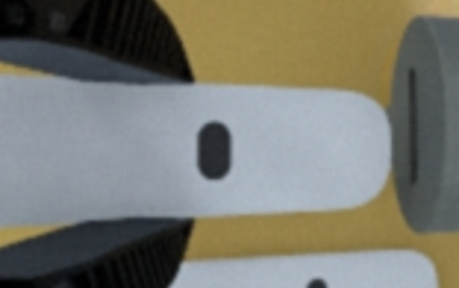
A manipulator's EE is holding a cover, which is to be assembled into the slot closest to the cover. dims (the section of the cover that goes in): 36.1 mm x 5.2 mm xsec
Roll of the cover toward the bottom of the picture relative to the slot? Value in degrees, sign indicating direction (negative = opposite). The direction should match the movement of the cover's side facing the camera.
6

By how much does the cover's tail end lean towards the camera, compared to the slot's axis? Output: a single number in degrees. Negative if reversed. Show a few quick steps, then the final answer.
If it were straight, the cover would be seen about 77° from end-on
It's seen about 62° from end-on
Its tail end leans 77 - 62 = 15° nearer to the camera, so its leading end points further from the camera
Final answer: 15

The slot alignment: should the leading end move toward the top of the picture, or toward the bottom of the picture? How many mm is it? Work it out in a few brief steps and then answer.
Leading end at (391, 149), slot at (413, 125)
Gap along the axis ≈ 8.8 mm
Pushed straight in, it lands at (416, 149)
Its miss has a component of 24.0 px toward the bottom of the picture
Scale that way ≈ 2.92 px/mm
Offset = 24.0 / 2.92 = 8.2 mm
Final answer: 8.2 mm up

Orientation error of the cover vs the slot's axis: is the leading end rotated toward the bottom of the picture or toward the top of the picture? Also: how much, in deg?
0°
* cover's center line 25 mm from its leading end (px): (321, 150)
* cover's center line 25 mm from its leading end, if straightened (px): (316, 150)
